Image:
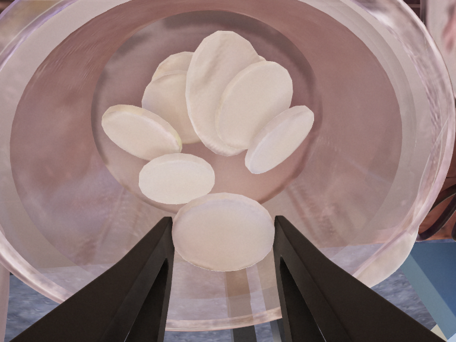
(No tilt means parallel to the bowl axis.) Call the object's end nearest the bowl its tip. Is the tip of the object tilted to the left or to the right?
The tip is tilted to the right.
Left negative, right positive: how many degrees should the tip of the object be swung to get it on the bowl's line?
-3°
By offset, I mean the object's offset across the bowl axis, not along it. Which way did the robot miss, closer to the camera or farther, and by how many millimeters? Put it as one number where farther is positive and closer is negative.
+1.5 mm
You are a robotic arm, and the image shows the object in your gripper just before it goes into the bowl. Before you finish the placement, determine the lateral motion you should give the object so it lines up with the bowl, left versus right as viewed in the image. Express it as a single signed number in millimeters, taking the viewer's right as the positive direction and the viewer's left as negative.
-0.6 mm
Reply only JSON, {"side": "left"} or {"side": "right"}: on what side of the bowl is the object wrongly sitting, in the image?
{"side": "right"}
